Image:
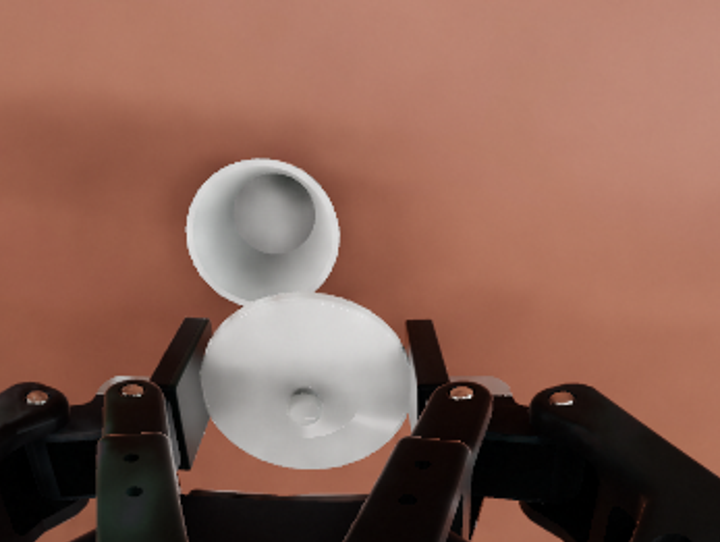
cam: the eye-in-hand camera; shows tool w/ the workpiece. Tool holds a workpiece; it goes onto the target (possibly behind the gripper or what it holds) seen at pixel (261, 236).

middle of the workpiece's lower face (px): [306, 382]
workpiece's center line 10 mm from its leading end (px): [305, 406]
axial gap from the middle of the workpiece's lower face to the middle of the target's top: 29 mm
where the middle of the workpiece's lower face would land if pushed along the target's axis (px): [312, 338]

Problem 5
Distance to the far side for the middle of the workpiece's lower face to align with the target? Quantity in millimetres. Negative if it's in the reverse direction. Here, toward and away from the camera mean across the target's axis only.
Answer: -25

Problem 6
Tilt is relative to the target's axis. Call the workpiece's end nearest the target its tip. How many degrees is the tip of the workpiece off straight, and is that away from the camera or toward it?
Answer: 8°, toward the camera

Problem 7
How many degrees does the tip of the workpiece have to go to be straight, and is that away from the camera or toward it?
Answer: 8°, away from the camera

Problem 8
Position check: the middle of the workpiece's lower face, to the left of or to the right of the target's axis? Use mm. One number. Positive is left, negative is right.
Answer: -22

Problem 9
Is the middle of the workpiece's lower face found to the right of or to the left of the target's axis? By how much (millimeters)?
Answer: right, 22 mm
